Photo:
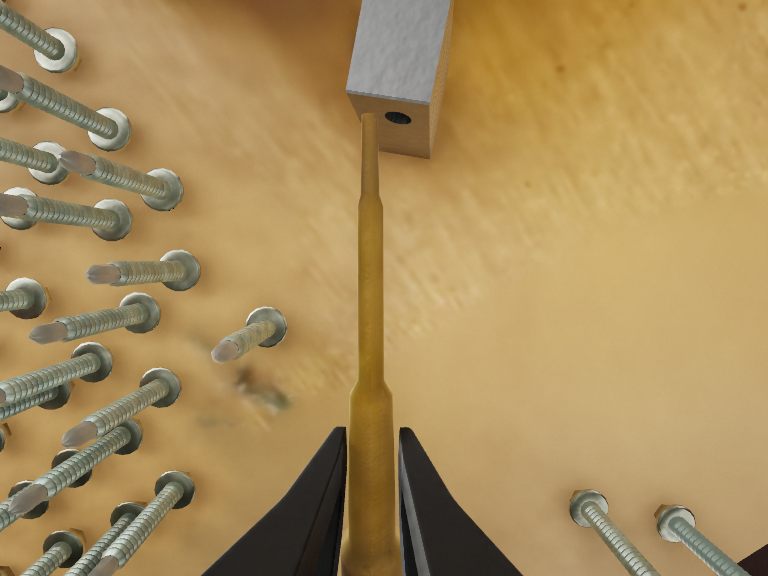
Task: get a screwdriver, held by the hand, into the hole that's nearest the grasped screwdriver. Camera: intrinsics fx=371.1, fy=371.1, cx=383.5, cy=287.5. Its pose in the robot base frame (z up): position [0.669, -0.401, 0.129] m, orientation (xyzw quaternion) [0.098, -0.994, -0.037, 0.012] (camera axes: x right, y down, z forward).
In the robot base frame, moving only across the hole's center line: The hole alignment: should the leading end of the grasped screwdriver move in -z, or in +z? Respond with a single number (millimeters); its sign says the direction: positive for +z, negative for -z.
-13.0
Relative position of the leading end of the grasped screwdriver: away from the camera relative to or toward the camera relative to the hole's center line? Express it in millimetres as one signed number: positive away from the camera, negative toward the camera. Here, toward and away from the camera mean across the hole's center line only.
-12.6
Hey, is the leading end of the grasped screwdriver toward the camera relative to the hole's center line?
yes
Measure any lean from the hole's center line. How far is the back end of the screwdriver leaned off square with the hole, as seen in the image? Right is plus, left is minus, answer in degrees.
11.7°
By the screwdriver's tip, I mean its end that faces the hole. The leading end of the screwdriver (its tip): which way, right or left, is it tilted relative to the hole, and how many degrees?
Left, 11.7°
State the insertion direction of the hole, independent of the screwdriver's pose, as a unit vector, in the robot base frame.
[0.00, -1.00, 0.00]
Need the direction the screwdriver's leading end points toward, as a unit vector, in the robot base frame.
[0.20, -0.97, 0.10]
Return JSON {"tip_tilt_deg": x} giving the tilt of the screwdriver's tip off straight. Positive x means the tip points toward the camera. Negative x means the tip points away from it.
{"tip_tilt_deg": 5.4}
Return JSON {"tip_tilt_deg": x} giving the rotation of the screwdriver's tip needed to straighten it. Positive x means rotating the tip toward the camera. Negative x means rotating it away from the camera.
{"tip_tilt_deg": -5.4}
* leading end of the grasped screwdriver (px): (369,115)
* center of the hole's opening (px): (398,118)
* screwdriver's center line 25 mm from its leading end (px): (370,230)
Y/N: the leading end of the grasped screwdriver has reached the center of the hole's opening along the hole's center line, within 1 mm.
no
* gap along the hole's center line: 5.5 mm
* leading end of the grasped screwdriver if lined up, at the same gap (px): (393,140)
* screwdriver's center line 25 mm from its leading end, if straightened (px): (347,228)
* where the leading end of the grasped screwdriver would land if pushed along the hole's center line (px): (374,89)
